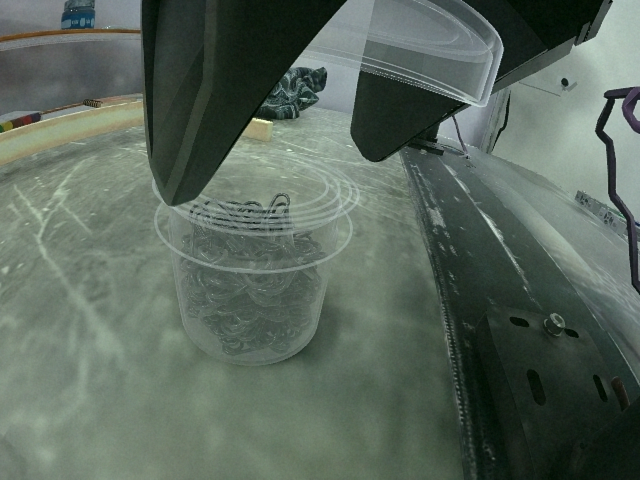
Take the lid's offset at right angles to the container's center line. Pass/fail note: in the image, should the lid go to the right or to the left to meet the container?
To the left
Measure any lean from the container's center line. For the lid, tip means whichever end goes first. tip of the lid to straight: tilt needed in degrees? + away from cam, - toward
-3°
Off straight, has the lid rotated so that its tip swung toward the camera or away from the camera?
Away from the camera
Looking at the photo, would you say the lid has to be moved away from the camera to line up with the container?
Yes
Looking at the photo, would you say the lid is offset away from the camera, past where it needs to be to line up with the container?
No
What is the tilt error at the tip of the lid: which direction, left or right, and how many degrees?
Left, 3°
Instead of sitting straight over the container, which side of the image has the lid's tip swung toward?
Left
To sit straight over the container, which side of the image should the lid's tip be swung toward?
Right
